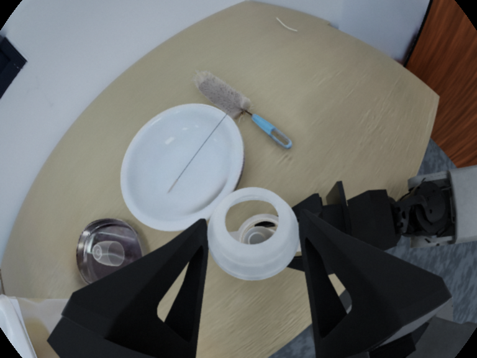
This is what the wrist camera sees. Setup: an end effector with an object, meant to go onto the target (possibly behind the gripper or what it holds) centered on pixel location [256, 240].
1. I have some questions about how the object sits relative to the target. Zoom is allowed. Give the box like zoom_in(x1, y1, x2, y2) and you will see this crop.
zoom_in(170, 180, 310, 320)
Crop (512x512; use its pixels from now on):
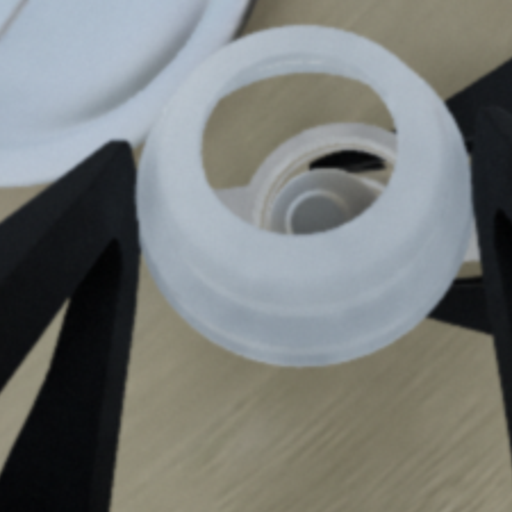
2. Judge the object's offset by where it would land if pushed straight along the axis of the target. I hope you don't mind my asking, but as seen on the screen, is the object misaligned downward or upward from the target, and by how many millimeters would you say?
Upward, 2.4 mm
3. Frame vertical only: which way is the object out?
Toward the top
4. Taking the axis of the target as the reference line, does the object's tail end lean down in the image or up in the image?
up
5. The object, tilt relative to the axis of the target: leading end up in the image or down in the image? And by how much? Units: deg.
down, 15.8 deg
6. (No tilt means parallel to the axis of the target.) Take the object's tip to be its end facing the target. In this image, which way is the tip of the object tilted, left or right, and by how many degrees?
Left, 3.8 degrees
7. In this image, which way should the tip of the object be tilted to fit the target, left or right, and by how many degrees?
Right, 3.8 degrees
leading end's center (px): (304, 201)
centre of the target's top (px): (317, 221)
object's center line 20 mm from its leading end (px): (300, 150)
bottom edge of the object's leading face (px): (304, 367)
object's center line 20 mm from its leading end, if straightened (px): (289, 192)
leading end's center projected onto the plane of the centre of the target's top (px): (315, 208)
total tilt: 16.2 deg
